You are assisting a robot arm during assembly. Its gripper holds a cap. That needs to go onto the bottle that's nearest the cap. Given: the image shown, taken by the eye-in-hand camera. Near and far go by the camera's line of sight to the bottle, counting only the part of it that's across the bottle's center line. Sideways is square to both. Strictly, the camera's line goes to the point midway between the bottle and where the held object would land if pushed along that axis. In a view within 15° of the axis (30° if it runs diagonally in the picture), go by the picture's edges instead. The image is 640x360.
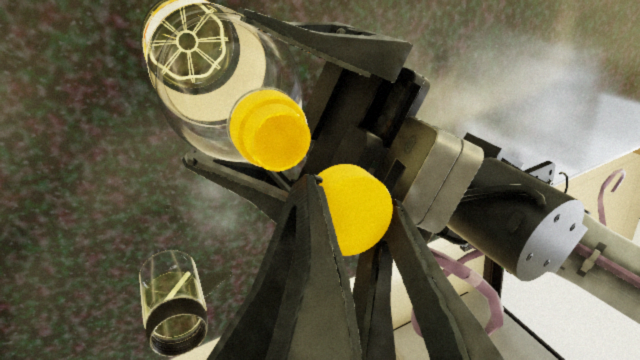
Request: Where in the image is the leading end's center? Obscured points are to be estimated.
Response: (340, 203)
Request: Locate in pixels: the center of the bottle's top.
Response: (281, 142)
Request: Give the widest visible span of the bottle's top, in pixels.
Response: 64 px
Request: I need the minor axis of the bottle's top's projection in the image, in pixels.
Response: 56 px
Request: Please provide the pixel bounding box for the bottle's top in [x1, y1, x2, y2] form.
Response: [251, 111, 311, 172]
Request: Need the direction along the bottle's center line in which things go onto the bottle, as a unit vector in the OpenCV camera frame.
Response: [-0.41, -0.42, 0.81]
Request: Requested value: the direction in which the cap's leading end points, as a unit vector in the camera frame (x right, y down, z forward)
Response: [-0.35, -0.34, 0.88]
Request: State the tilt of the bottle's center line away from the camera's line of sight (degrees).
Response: 28 degrees
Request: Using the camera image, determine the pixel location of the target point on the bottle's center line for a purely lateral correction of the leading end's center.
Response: (313, 175)
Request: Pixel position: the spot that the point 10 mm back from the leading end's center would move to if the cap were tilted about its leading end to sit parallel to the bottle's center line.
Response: (353, 217)
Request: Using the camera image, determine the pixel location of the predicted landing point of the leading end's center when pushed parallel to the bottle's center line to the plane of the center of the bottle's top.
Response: (305, 167)
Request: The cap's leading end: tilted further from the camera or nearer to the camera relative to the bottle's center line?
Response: Further
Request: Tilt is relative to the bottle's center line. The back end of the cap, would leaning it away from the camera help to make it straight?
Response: Yes
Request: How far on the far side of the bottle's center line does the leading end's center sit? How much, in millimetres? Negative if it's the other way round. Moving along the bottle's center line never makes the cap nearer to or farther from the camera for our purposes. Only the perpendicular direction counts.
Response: +16.3
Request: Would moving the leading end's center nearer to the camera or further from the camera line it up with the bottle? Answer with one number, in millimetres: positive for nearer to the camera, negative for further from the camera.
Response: +16.3
